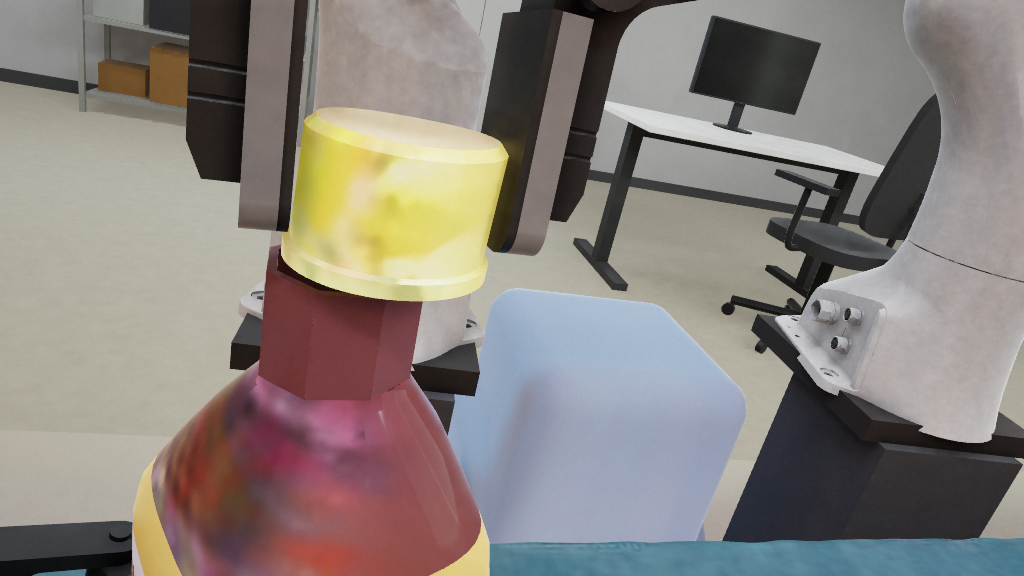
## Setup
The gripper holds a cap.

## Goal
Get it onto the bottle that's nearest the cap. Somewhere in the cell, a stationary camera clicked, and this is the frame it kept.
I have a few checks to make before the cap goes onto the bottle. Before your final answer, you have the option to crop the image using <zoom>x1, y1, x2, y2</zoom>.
<zoom>170, 0, 600, 430</zoom>
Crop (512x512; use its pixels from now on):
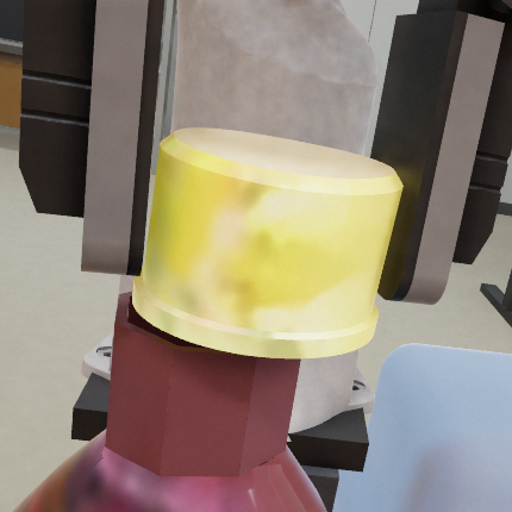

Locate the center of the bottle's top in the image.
[211, 315]

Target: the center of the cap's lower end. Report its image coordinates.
[257, 313]

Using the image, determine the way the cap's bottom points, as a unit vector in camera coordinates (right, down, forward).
[-0.22, 0.91, 0.35]

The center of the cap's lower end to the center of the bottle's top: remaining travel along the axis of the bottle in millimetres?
3.3 mm

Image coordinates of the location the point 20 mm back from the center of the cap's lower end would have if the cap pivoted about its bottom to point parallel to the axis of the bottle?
[278, 172]

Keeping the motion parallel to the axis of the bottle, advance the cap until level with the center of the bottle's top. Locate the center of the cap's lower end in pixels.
[253, 334]

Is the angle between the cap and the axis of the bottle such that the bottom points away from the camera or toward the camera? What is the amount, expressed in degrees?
Toward, 0.9°

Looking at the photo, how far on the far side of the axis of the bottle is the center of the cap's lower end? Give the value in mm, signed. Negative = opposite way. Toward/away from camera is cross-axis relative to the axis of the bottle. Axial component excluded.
-5.0

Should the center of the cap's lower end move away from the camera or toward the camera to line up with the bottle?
Away
